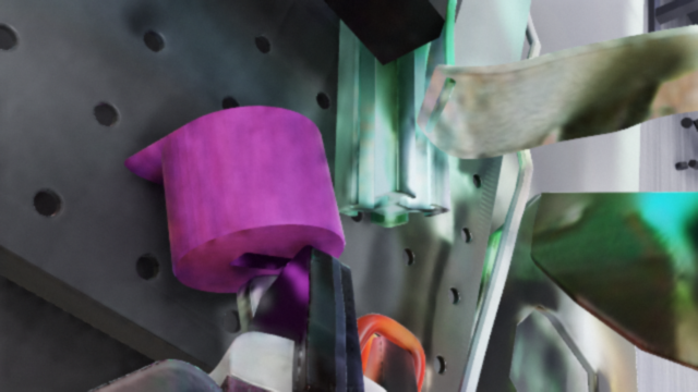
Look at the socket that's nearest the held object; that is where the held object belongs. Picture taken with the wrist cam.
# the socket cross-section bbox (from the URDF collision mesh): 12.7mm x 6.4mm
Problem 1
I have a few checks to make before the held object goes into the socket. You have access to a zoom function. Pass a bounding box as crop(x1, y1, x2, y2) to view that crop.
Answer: crop(210, 200, 340, 330)
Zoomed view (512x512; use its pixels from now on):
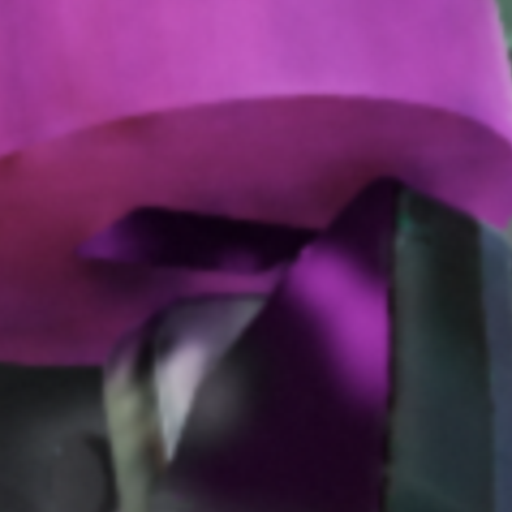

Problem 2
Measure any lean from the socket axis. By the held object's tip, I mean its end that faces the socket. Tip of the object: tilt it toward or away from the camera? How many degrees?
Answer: Away, 6°

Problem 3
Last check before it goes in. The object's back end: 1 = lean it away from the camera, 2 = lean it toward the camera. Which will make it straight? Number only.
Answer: 2

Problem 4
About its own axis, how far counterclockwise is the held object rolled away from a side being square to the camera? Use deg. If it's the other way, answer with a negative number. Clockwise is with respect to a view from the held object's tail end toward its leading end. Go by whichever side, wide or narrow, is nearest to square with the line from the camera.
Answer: -31

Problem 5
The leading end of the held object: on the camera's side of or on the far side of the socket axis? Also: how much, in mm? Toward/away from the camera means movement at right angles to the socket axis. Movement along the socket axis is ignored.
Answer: 6.0 mm to the far side

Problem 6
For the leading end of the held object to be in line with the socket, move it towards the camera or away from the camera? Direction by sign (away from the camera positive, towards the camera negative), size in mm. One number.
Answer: -6.0

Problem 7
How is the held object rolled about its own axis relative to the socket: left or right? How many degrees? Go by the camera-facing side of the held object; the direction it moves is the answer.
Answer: 10° left

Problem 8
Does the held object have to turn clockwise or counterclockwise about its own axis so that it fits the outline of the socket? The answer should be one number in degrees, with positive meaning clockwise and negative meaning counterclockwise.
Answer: 10
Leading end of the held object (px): (205, 303)
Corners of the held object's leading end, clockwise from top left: (101, 320), (147, 291), (308, 286), (260, 315)
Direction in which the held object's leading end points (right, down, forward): [-0.20, -0.92, 0.33]
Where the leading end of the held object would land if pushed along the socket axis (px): (202, 283)
